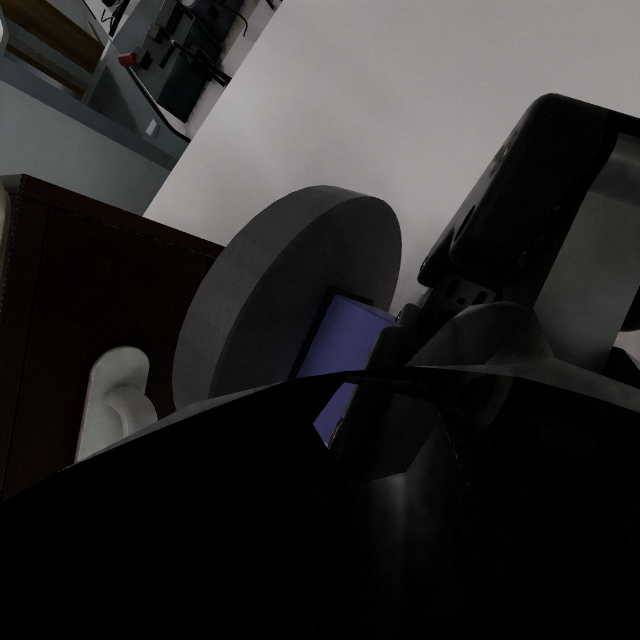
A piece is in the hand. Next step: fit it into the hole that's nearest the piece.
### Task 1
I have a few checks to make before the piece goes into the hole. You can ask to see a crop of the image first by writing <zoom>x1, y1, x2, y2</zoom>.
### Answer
<zoom>200, 230, 410, 440</zoom>
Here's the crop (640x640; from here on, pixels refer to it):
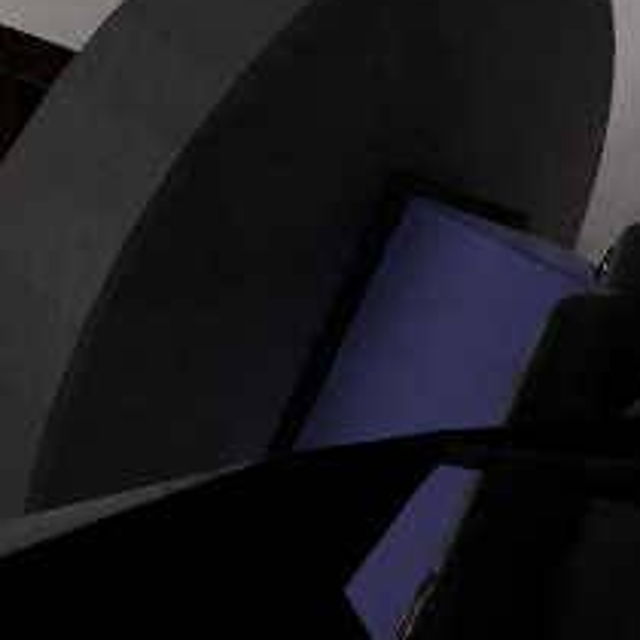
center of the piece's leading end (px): [415, 368]
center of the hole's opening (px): [402, 352]
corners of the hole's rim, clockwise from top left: [393, 165], [531, 216], [407, 474], [229, 533]
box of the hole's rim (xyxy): [229, 165, 531, 533]
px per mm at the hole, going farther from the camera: 2.2
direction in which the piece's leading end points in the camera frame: [-0.76, -0.44, 0.48]
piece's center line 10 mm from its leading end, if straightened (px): [461, 396]
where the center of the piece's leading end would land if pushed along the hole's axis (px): [405, 362]

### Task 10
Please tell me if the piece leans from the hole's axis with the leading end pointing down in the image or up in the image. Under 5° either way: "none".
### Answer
none

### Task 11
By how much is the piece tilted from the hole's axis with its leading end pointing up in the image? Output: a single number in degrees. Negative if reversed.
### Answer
1

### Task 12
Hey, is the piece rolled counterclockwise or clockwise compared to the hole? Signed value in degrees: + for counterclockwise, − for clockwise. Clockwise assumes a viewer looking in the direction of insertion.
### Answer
0

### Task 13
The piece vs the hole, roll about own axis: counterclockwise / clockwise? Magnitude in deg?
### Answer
0°

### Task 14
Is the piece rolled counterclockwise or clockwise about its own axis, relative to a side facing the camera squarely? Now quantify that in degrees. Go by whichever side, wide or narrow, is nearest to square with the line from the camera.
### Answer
15° counterclockwise
